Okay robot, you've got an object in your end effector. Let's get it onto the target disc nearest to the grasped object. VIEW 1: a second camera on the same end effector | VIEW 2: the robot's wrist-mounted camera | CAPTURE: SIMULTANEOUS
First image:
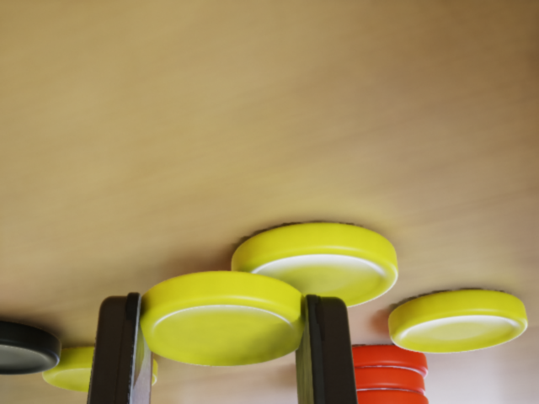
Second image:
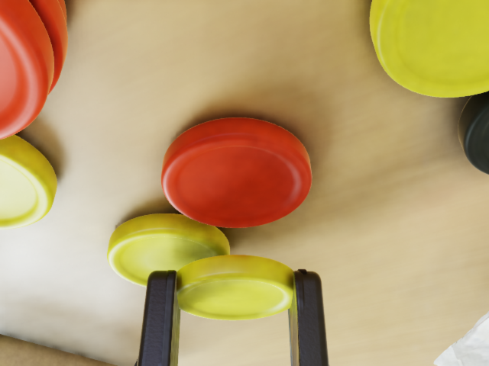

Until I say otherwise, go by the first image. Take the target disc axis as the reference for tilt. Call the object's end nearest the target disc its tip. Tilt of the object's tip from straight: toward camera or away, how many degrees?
Away, 5°

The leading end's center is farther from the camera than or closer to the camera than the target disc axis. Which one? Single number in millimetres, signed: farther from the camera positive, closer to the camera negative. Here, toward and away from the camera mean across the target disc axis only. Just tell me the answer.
-1

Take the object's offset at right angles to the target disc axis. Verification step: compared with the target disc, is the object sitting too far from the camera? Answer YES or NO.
NO

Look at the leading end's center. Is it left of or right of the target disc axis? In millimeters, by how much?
left, 17 mm

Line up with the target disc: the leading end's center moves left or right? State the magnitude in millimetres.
right, 17 mm
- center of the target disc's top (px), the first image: (314, 285)
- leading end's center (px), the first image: (223, 308)
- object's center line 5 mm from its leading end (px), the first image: (223, 334)
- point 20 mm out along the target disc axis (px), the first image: (320, 391)
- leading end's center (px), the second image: (235, 279)
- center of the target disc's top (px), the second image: (168, 264)
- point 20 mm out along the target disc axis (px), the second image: (162, 339)
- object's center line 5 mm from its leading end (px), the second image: (235, 298)
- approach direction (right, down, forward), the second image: [-0.02, -0.78, 0.62]
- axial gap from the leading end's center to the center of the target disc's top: 5 mm
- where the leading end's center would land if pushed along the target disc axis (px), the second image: (235, 263)
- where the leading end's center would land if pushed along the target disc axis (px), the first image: (224, 285)
